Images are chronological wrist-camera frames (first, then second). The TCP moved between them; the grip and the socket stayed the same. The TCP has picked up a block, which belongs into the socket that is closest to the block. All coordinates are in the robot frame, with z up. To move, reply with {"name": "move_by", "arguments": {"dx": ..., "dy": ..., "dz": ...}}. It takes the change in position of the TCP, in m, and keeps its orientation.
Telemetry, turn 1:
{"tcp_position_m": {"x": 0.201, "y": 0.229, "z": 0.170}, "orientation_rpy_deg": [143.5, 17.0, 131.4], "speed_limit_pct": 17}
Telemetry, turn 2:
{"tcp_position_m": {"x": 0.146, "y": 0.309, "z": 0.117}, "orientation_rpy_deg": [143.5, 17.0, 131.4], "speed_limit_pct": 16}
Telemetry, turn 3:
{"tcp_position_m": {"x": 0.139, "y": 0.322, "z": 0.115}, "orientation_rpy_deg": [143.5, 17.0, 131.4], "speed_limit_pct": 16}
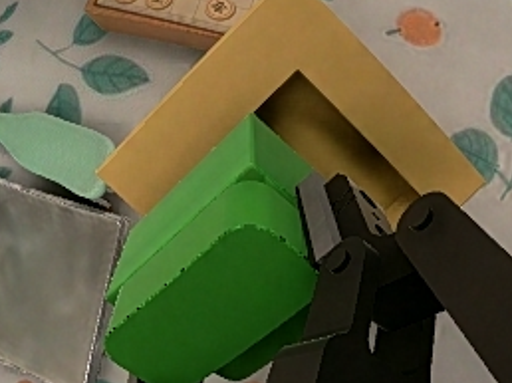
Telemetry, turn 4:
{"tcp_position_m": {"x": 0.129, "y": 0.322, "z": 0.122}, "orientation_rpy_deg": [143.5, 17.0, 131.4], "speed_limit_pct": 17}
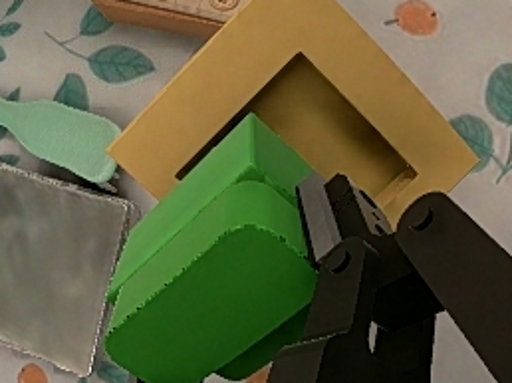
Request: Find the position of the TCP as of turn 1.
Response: {"x": 0.201, "y": 0.229, "z": 0.170}
